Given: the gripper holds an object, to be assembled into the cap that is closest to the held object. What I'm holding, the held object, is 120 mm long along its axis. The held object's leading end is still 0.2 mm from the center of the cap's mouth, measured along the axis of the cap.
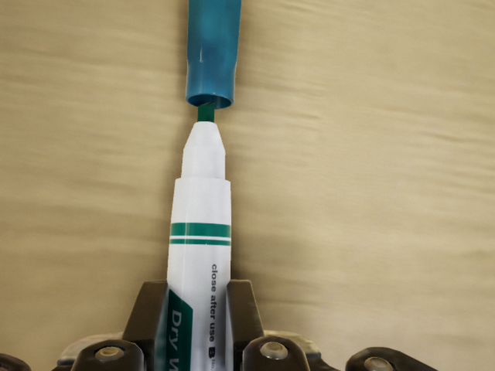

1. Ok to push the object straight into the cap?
Yes. It's lined up and straight, so guide it straight in.
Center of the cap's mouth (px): (209, 101)
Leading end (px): (208, 100)
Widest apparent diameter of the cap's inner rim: 43 px
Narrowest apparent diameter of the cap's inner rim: 14 px
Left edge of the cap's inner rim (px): (187, 100)
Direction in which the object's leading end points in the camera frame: [0.03, -0.99, 0.15]
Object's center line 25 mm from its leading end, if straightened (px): (203, 183)
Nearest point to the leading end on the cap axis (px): (209, 102)
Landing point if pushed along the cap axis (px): (208, 99)
